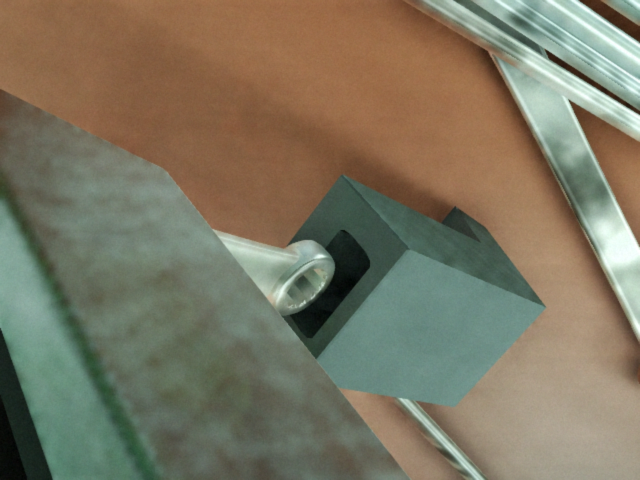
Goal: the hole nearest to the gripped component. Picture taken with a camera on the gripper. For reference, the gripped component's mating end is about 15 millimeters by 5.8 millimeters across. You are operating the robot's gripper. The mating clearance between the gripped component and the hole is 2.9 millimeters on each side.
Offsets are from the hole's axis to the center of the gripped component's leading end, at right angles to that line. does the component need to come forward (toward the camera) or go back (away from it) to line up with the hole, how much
forward, 1 mm
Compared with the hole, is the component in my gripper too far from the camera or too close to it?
It's too far from the camera.
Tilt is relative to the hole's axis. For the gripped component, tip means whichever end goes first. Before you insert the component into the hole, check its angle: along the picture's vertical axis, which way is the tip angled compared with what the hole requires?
Up
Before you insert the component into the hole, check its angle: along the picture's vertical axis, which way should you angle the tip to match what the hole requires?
Down
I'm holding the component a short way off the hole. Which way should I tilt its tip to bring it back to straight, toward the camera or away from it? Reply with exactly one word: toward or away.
toward
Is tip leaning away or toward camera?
away
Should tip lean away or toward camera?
toward
